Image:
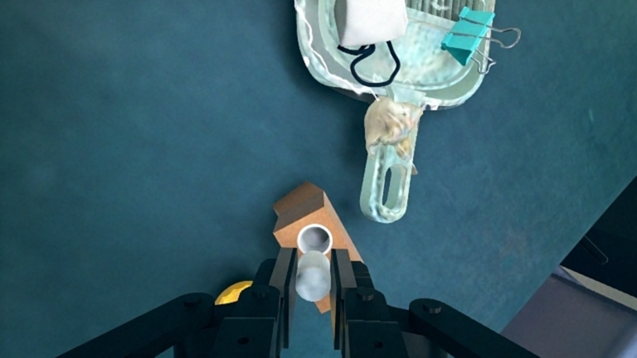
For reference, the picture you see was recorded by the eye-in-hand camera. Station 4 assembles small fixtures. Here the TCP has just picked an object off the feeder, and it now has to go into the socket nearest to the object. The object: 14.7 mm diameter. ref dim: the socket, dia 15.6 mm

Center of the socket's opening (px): (314, 240)
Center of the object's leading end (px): (313, 265)
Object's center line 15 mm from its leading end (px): (313, 278)
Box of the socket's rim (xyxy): [300, 226, 329, 254]
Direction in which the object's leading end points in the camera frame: [0.00, -0.15, 0.99]
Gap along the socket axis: 26.1 mm
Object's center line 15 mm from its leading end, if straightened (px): (313, 280)

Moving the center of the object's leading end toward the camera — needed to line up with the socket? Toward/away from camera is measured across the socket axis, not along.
Yes

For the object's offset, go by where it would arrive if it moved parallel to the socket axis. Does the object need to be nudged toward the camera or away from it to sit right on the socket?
Toward it

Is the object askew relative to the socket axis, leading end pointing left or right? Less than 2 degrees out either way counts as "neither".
neither

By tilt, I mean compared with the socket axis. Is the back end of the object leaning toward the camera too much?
Yes
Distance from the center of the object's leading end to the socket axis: 1.6 mm
